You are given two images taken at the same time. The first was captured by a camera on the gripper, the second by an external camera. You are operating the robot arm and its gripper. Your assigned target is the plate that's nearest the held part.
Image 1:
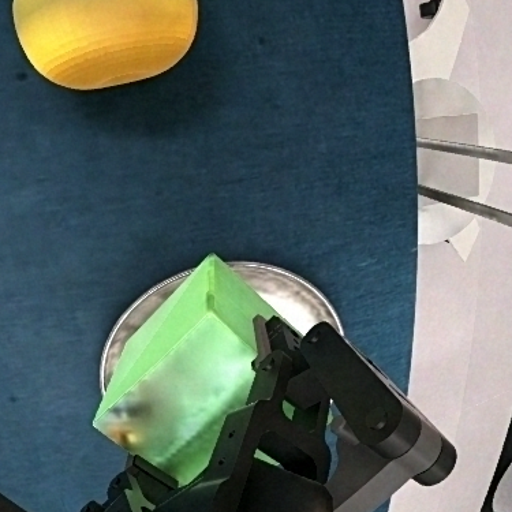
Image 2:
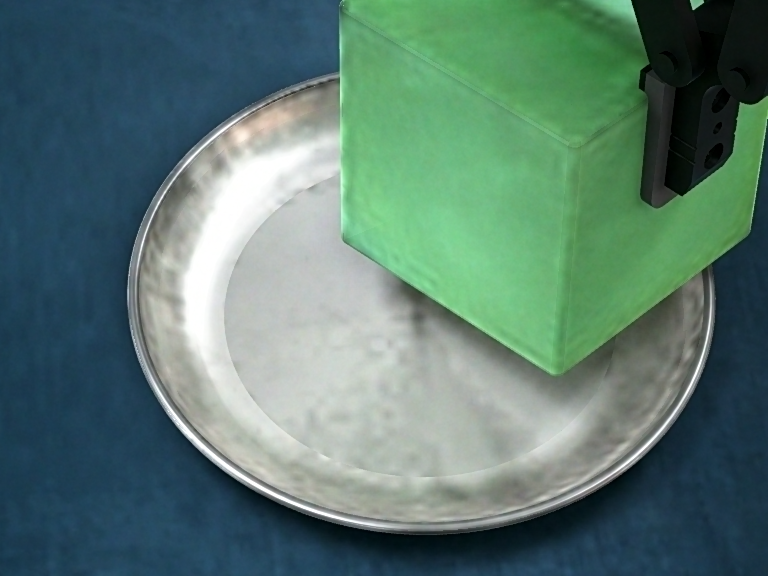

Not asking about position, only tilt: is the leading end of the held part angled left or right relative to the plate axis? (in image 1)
Right
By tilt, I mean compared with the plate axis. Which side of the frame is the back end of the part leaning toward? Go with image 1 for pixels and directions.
Left
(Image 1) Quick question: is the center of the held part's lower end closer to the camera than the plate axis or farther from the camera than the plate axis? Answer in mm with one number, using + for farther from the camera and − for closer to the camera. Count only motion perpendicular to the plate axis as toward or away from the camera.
-30
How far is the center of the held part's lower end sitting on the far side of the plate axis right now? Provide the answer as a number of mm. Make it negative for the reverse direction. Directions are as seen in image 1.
-30
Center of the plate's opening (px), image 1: (228, 380)
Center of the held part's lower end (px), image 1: (216, 341)
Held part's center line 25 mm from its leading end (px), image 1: (217, 367)
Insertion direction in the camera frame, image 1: [-0.13, -0.14, 0.98]
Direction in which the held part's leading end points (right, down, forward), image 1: [0.01, -0.15, 0.99]
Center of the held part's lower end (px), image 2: (545, 238)
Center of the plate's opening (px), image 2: (421, 280)
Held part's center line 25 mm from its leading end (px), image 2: (551, 159)
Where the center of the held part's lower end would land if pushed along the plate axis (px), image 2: (544, 256)
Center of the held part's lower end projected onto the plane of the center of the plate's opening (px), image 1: (214, 335)
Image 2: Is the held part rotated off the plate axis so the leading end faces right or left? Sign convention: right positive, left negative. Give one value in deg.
0.6
